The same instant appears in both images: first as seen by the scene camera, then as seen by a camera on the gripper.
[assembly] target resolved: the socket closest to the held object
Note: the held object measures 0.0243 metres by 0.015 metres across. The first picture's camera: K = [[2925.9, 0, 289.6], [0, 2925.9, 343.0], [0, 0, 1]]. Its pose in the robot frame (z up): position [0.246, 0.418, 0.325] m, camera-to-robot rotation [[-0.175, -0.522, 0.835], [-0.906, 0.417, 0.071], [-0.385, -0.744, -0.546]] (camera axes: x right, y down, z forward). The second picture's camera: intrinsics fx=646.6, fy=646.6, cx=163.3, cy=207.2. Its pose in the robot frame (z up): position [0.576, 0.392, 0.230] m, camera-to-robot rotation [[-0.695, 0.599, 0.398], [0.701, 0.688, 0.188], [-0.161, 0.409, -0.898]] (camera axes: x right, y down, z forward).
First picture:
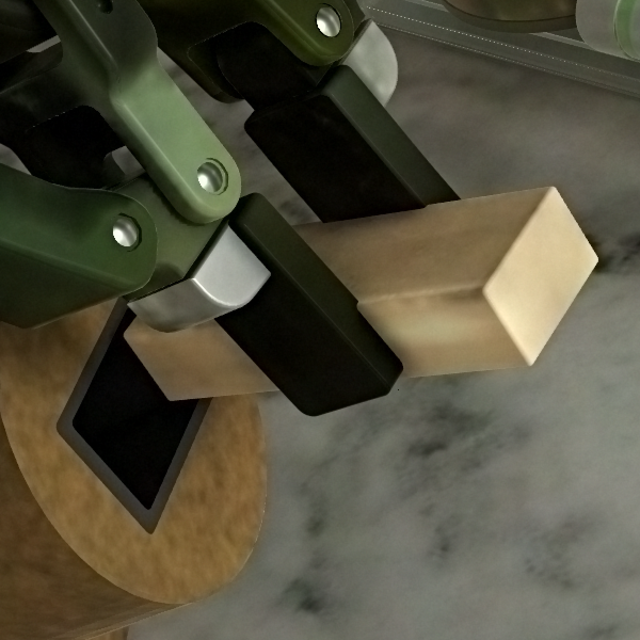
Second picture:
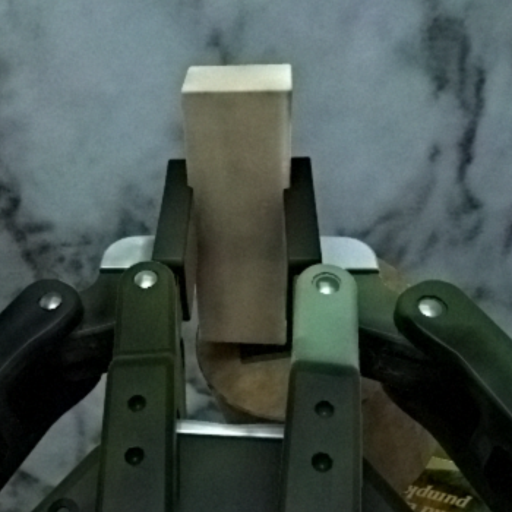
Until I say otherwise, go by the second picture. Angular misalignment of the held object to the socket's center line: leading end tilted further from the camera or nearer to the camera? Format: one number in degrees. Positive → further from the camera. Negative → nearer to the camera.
-2
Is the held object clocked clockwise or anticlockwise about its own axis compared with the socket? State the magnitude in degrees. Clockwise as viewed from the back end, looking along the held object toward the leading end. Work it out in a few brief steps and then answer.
Across its leading end, its midline runs from (202, 323) to (286, 327)
Matched to the socket, that would run from (201, 324) to (285, 326)
So it's rolled about 2° clockwise
=> Clockwise, 2 deg
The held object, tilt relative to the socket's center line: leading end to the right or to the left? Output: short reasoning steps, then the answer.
Leading end at (243, 325)
50 mm back along its center line: (239, 178)
If it were straight, that would be at (189, 193)
The difference has a component of 52.9 px to the right
At about 4.02 px/mm, that's 52.9 / 4.02 = 13.2 mm
Its back end leans asin(13.2 / 50) = 15° that way, so its leading end points to the left
=> Left
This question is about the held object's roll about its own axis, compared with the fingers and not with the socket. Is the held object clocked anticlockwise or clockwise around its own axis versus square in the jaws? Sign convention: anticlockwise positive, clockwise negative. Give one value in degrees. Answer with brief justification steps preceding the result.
Across its leading end, its midline runs from (202, 323) to (286, 327)
Square in the fingers, that would run from (201, 324) to (285, 326)
So it's rolled about 2° clockwise
=> -2
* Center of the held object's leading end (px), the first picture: (181, 320)
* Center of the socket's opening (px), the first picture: (138, 407)
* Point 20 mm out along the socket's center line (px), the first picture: (231, 369)
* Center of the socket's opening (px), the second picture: (301, 321)
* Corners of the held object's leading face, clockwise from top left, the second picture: (204, 306), (285, 309), (286, 346), (199, 342)
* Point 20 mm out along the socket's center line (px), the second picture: (285, 273)
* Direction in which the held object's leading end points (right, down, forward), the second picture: [0.08, 0.84, 0.54]
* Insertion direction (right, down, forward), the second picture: [0.34, 0.76, 0.56]
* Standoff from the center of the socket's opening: 5.8 mm
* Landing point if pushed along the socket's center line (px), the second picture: (248, 338)
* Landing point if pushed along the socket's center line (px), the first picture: (155, 331)
